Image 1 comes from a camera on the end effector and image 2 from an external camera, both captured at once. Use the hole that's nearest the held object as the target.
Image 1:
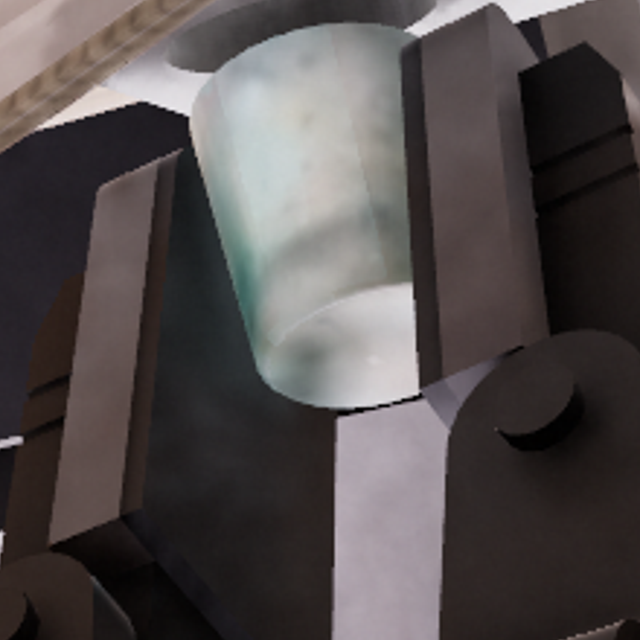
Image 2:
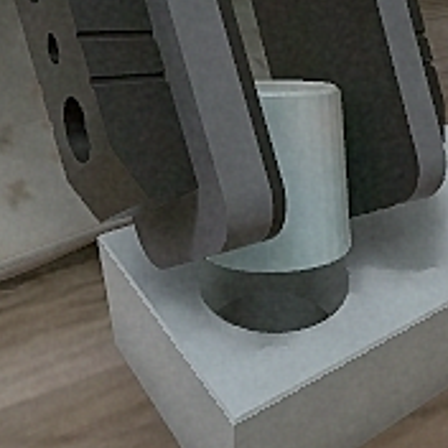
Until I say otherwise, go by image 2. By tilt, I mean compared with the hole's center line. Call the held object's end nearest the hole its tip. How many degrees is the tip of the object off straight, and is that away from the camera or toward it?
20°, toward the camera
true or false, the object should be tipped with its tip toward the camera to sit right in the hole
false
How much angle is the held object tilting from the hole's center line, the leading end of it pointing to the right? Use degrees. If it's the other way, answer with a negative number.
4
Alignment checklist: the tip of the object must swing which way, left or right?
left
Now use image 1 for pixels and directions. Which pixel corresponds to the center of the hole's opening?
(301, 29)
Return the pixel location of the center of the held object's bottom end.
(319, 102)
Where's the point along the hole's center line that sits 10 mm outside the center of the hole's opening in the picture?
(331, 165)
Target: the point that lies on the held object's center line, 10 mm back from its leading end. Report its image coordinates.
(348, 222)
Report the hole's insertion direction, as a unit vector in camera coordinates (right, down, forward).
[-0.20, -0.93, 0.31]
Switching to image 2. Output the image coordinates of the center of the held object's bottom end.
(277, 245)
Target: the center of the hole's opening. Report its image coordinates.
(275, 277)
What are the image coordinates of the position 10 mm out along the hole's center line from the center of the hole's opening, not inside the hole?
(278, 217)
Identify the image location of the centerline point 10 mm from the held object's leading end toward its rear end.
(275, 168)
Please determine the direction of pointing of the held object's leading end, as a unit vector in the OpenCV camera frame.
[-0.01, 0.96, 0.29]
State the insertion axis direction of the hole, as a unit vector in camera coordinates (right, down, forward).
[-0.12, 0.80, 0.59]
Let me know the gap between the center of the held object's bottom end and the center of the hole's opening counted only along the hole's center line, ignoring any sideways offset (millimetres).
5.5 mm
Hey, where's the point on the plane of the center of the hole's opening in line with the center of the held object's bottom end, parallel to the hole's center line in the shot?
(276, 277)
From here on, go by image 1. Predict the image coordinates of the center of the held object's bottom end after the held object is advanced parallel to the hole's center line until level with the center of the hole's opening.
(302, 28)
